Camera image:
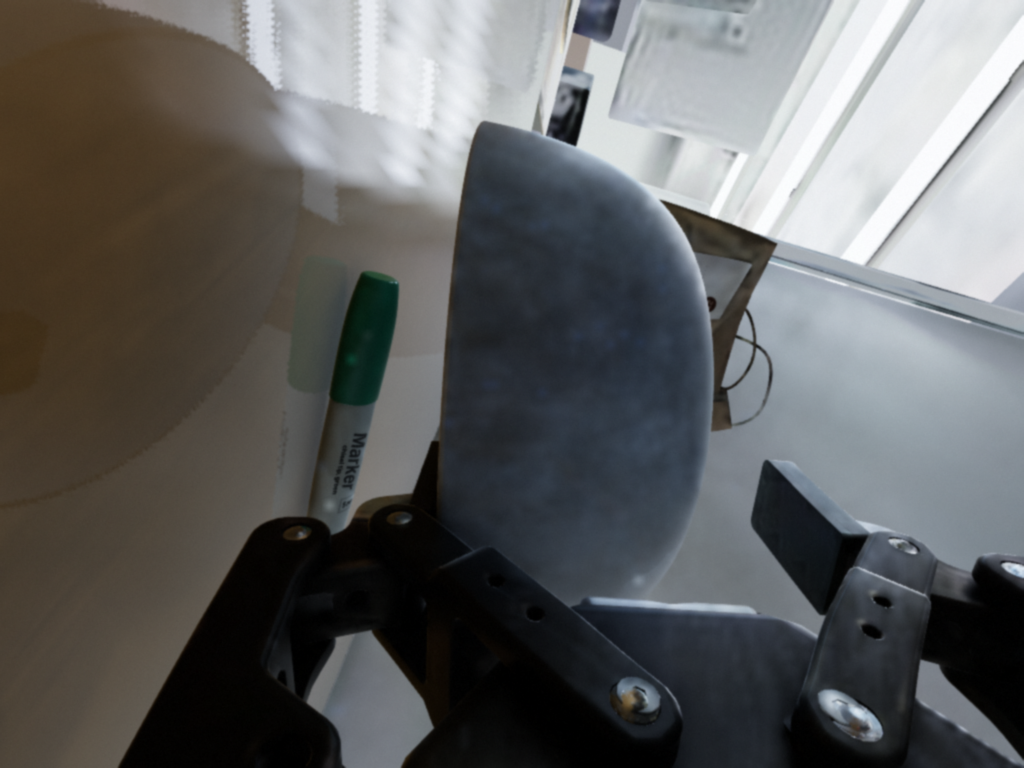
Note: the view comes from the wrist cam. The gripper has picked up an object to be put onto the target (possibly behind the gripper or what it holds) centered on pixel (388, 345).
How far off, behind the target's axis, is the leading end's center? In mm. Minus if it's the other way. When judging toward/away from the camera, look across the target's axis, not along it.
-28.5
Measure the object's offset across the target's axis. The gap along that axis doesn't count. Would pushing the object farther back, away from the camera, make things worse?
No
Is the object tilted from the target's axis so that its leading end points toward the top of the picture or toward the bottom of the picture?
down
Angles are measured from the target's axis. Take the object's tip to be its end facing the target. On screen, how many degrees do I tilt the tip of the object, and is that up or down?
13°, up
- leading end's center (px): (471, 391)
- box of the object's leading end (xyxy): [432, 120, 490, 662]
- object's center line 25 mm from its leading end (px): (541, 396)
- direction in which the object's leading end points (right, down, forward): [-1.00, -0.07, 0.00]
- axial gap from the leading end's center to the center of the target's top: 40.2 mm
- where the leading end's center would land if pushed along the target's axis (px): (364, 359)
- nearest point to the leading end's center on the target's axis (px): (481, 374)
